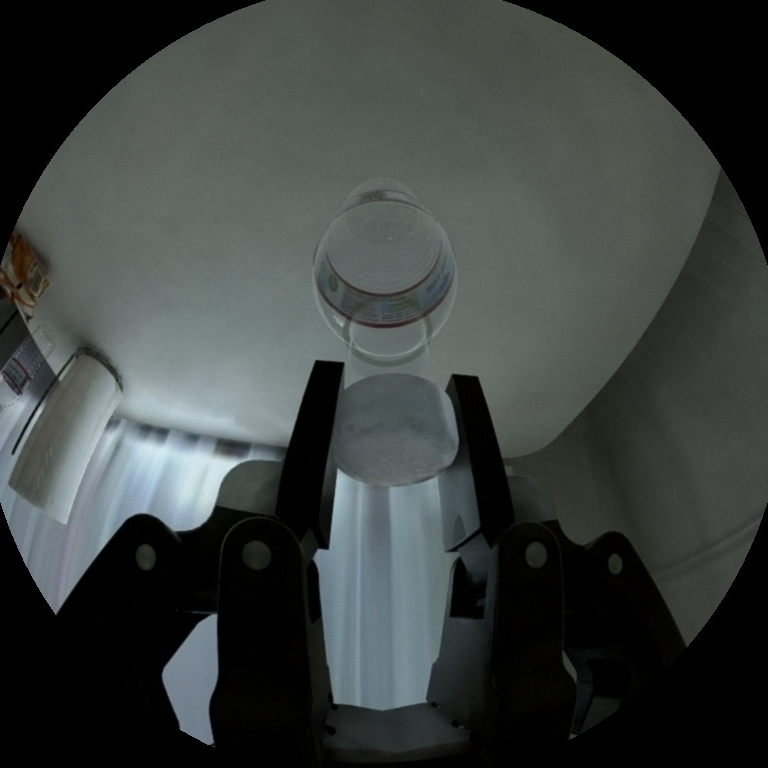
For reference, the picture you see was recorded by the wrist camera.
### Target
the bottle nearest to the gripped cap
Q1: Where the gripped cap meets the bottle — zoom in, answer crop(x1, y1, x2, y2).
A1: crop(280, 310, 500, 530)
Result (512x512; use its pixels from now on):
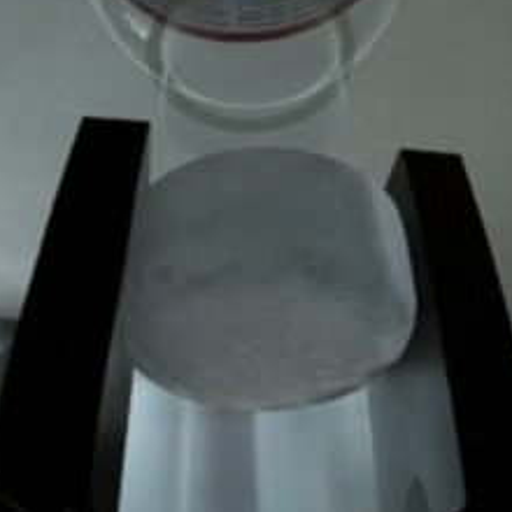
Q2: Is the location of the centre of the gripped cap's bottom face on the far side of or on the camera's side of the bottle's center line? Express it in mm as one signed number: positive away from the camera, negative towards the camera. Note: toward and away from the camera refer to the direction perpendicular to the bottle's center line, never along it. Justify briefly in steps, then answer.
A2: Leading end at (263, 251), bottle at (253, 106)
Gap along the axis ≈ 20.2 mm
Pushed straight on, it lands at (256, 116)
Its miss has a component of 9.9 px away from the camera
Scale that way ≈ 6.15 px/mm
Offset = 9.9 / 6.15 = 1.6 mm
Answer: 1.6
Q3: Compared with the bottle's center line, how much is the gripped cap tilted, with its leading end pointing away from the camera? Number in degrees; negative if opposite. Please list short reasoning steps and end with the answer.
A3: If it were straight, the gripped cap would be seen about 54° from end-on
It's seen about 49° from end-on
Its tail end leans 54 - 49 = 5° towards the camera, so its leading end points away from the camera
Answer: 5
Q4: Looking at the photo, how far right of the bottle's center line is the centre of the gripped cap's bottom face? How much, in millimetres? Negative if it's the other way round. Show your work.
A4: Leading end at (263, 251), bottle at (253, 106)
Gap along the axis ≈ 20.2 mm
Pushed straight on, it lands at (256, 116)
Its miss has a component of 2.7 px right
Scale that way ≈ 8.25 px/mm
Offset = 2.7 / 8.25 = 0.3 mm
Answer: 0.3
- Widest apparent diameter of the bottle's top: 186 px
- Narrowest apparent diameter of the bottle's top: 140 px
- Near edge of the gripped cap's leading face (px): (258, 142)
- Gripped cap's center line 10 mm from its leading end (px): (265, 334)
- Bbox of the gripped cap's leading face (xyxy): [123, 142, 402, 330]
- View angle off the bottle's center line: 41°
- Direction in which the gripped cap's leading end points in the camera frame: [0.00, -0.67, 0.74]
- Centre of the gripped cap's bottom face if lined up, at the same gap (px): (259, 242)
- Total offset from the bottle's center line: 1.6 mm
